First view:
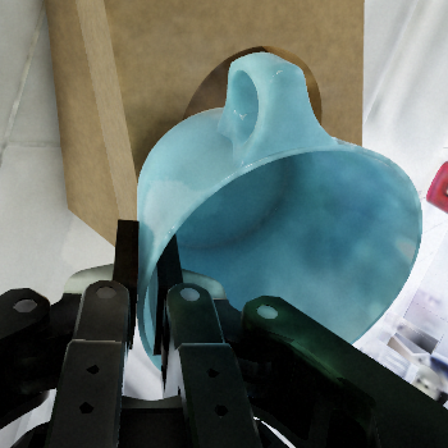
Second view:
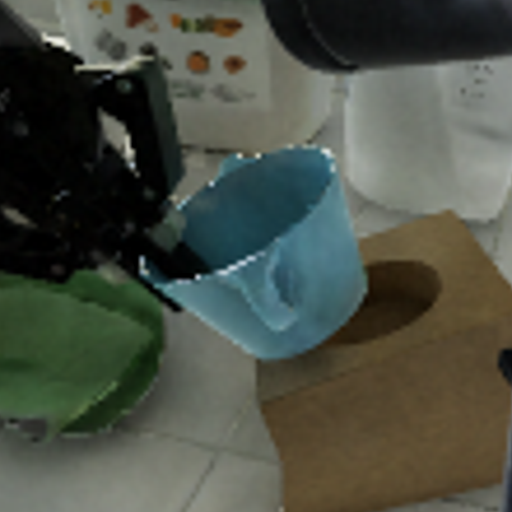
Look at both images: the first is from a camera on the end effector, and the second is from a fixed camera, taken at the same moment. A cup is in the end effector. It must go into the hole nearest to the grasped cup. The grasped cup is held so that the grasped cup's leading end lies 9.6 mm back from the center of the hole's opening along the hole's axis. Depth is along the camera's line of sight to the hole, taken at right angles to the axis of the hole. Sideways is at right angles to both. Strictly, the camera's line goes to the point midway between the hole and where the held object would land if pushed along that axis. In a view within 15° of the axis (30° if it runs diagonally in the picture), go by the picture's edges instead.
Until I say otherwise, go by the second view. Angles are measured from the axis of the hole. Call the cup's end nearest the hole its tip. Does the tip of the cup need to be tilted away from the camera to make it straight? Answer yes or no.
no

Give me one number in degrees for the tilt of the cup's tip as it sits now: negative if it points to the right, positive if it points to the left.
-12°

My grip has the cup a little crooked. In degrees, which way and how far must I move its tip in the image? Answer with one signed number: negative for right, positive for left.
12°

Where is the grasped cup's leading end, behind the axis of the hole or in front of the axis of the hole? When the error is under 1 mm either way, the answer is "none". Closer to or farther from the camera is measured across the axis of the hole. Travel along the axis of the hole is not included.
in front

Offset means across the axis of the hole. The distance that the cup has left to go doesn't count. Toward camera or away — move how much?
6 mm away from the camera.
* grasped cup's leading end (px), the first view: (214, 178)
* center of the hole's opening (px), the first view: (255, 135)
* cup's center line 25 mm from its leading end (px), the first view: (238, 213)
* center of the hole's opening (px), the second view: (366, 300)
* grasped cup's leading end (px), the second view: (307, 309)
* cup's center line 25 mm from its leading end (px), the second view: (281, 272)
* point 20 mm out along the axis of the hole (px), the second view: (355, 266)
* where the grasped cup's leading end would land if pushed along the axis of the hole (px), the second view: (313, 325)
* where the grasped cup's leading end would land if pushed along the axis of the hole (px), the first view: (202, 170)
